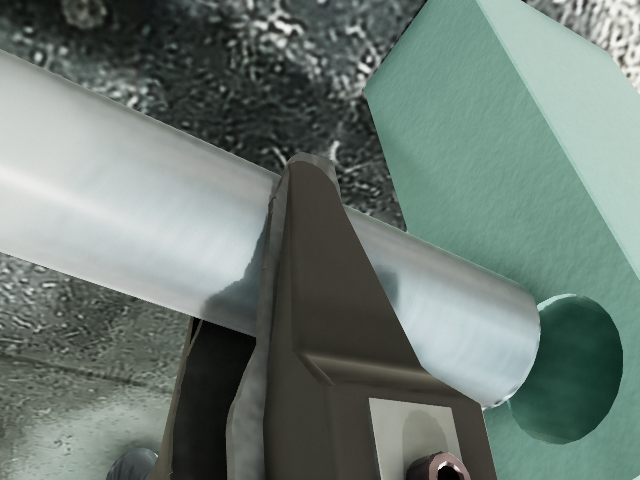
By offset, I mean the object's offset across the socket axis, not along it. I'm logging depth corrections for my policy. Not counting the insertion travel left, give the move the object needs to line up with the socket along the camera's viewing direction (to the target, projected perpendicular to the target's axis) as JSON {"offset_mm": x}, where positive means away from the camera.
{"offset_mm": -11.5}

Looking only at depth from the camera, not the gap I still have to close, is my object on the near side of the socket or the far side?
It's on the far side.

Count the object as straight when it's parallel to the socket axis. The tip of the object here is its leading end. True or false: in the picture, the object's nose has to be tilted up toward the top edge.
True

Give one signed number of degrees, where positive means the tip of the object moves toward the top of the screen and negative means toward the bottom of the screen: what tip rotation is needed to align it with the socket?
4

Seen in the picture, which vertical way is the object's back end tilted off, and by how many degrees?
Up, 4°
